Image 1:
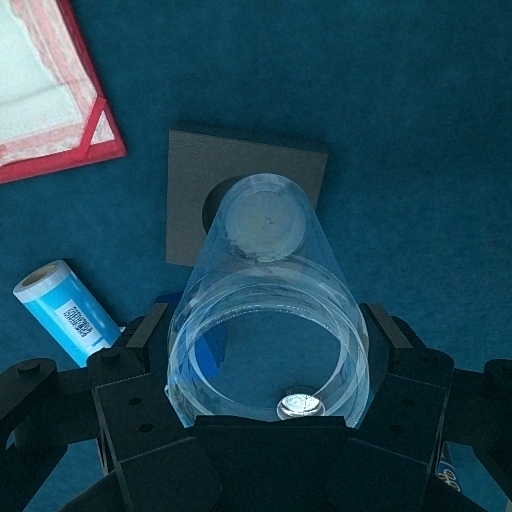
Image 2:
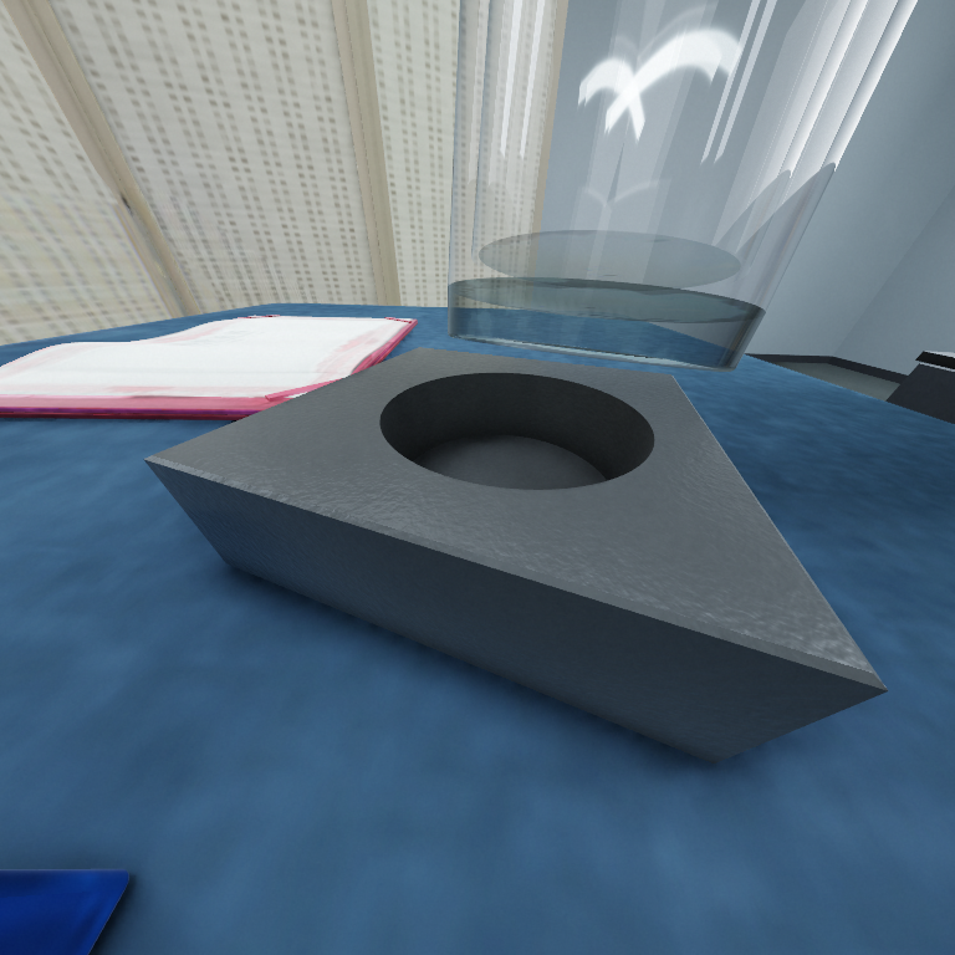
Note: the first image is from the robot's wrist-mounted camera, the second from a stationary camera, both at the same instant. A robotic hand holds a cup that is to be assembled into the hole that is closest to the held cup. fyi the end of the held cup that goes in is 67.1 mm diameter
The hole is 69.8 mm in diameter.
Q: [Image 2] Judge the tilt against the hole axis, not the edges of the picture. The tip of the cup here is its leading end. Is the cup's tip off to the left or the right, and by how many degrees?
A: The left, 2.6°
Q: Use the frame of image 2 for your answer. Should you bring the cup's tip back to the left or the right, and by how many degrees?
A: The right, 2.6°
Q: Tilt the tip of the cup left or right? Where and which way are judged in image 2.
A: Right
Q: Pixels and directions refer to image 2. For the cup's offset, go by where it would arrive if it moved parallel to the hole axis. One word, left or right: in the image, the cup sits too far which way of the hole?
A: right
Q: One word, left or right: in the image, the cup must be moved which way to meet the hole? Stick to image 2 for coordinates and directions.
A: left
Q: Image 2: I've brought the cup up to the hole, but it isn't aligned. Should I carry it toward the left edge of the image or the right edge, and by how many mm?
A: The left edge, 13.8 mm
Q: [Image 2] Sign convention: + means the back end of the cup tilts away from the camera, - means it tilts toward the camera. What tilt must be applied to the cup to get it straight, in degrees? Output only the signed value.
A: -9.8
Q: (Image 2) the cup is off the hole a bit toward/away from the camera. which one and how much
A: away, 8.6 mm
